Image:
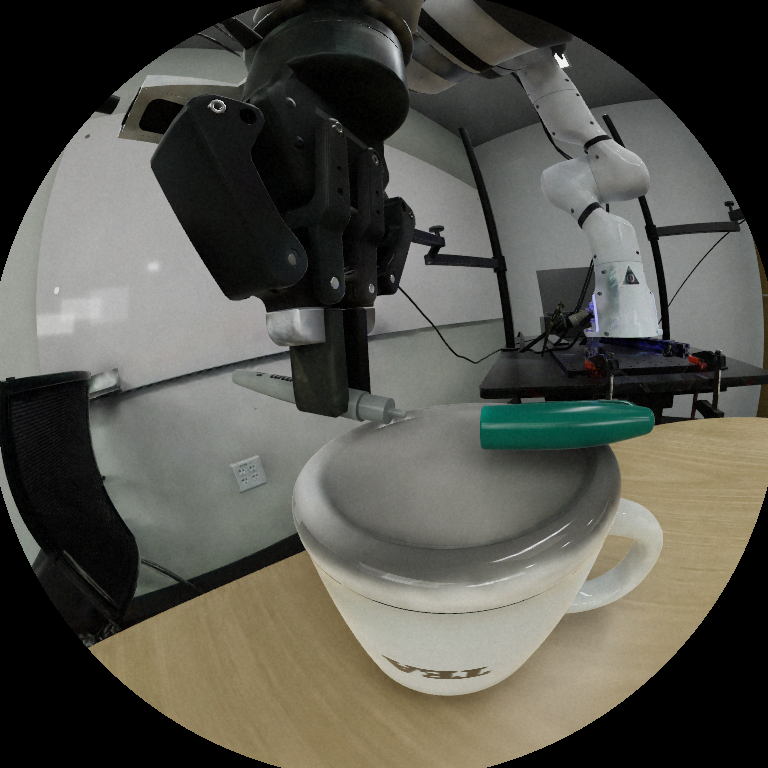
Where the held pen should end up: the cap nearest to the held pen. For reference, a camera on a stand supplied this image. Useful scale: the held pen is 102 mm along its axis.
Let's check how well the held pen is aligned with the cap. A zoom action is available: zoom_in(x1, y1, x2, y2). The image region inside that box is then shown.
zoom_in(350, 290, 540, 480)
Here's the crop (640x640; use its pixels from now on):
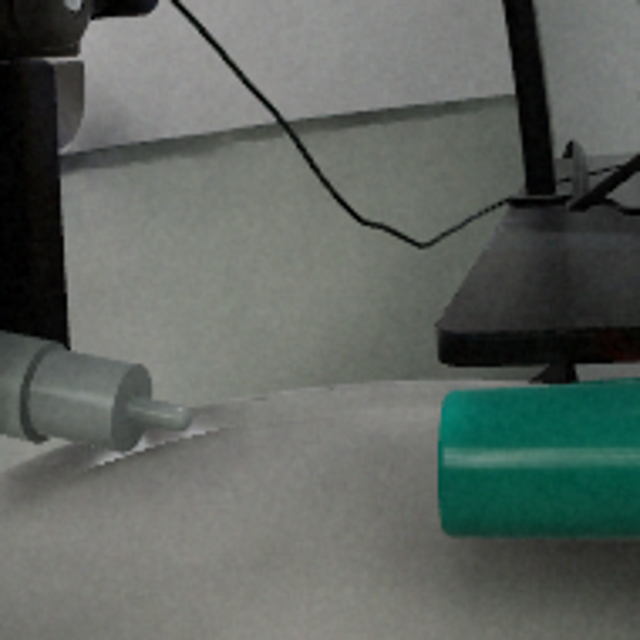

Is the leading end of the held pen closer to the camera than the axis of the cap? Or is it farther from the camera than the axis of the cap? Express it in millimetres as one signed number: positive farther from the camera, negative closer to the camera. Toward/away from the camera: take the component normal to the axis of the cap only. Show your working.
Leading end at (191, 421), cap at (448, 463)
Gap along the axis ≈ 26.6 mm
Pushed straight in, it lands at (457, 417)
Its miss has a component of 9.5 px farther from the camera
Scale that way ≈ 1.46 px/mm
Offset = 9.5 / 1.46 = 6.5 mm
So: 6.5

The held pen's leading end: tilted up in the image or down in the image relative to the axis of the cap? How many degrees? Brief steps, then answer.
Leading end at (191, 421)
20 mm back along its center line: (23, 385)
If it were straight, that would be at (25, 420)
The difference has a component of 34.3 px up in the image
At about 9.05 px/mm, that's 34.3 / 9.05 = 3.8 mm
Its back end leans asin(3.8 / 20) = 11° that way, so its leading end points down in the image
So: 11° down

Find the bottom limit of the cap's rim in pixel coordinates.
(447, 528)

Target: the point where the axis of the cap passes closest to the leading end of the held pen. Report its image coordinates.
(163, 461)
